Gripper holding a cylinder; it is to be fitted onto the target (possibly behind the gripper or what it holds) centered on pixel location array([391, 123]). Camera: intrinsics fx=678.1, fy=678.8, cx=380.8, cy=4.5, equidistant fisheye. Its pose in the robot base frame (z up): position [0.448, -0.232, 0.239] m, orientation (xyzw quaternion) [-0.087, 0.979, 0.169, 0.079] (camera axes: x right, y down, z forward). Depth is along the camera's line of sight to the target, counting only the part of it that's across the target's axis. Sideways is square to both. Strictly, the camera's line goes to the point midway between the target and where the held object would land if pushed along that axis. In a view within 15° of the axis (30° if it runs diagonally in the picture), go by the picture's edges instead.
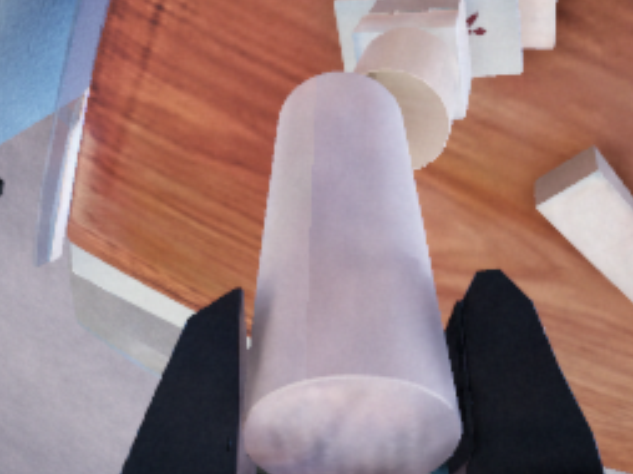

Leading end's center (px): (340, 126)
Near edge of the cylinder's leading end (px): (361, 73)
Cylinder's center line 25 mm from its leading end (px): (342, 185)
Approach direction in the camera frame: [0.18, -0.32, 0.93]
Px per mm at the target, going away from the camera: 3.4
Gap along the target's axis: 9.0 mm
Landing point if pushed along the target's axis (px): (349, 109)
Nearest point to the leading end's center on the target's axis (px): (384, 140)
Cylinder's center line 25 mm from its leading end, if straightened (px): (312, 183)
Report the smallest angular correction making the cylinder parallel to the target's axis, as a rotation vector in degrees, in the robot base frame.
[-2, 14, 0]
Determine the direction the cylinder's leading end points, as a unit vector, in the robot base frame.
[0.25, 0.03, -0.97]
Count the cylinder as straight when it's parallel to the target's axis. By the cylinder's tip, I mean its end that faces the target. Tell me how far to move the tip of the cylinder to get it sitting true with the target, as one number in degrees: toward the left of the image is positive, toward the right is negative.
-13.6°
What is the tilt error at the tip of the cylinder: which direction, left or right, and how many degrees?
Left, 13.6°
